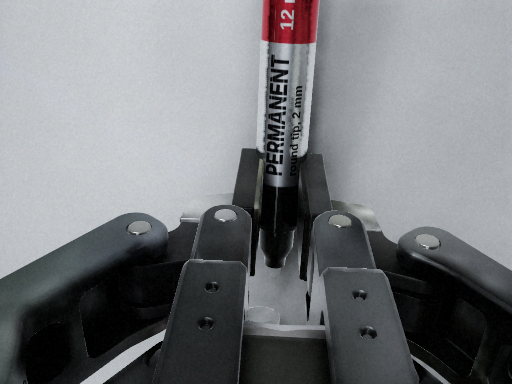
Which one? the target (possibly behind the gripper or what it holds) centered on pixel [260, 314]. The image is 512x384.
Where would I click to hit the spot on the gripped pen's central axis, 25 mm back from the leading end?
(277, 211)

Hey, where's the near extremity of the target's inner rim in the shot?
(259, 322)

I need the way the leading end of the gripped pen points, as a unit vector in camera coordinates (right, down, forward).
[-0.04, 0.92, 0.40]

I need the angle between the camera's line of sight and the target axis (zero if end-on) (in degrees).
64

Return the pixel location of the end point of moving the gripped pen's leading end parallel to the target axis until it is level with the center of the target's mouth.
(272, 315)

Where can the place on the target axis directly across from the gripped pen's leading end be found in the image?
(261, 278)

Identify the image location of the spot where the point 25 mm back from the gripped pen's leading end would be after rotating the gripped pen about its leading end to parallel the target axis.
(276, 205)

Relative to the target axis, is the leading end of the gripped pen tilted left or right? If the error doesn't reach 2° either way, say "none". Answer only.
none

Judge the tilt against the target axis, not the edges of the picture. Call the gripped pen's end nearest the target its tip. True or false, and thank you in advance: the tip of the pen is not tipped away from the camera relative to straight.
False

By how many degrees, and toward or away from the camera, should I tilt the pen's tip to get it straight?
11 degrees, toward the camera.
